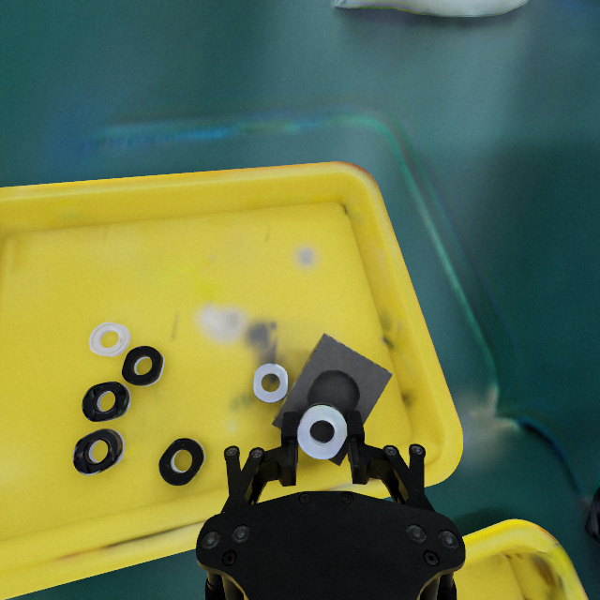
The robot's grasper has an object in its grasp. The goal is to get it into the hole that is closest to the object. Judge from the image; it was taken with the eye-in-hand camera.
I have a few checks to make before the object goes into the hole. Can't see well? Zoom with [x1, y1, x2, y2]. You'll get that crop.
[200, 330, 390, 520]
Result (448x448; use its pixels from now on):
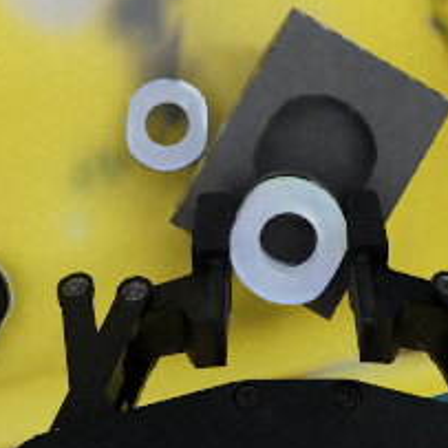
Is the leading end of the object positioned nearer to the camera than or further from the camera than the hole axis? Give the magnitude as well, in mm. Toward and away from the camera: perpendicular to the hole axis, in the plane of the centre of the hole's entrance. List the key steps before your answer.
Leading end at [287, 227], hole at [314, 157]
Gap along the axis ≈ 4.1 mm
Pushed straight in, it lands at [286, 222]
Its miss has a component of 61.4 px further from the camera
Scale that way ≈ 4.22 px/mm
Offset = 61.4 / 4.22 = 14.5 mm
Answer: 14.5 mm further
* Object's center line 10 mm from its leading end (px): [288, 243]
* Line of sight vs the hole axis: 14°
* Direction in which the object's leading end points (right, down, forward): [0.04, 0.05, 1.00]
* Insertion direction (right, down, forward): [0.05, 0.06, 1.00]
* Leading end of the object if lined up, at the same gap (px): [315, 162]
